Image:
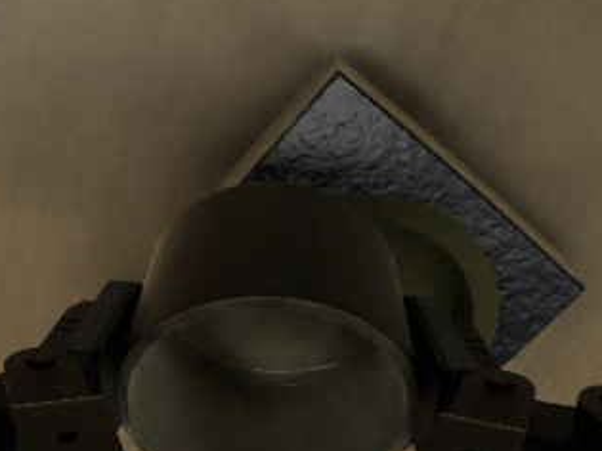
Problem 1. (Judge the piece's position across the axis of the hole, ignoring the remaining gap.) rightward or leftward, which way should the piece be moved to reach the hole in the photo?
rightward

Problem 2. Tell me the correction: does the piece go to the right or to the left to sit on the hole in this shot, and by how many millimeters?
To the right, 21 millimeters

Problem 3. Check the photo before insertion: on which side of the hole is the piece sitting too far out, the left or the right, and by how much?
The left, 21 mm

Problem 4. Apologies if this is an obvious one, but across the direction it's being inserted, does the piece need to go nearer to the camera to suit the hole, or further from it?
further

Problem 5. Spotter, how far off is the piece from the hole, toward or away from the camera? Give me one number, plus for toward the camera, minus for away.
+23 mm

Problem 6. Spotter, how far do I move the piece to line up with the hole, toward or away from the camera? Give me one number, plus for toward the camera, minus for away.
-23 mm

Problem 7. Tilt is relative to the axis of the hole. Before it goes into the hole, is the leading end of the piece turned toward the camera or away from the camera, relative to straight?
toward

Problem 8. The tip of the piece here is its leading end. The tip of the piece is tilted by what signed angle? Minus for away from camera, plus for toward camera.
+9°
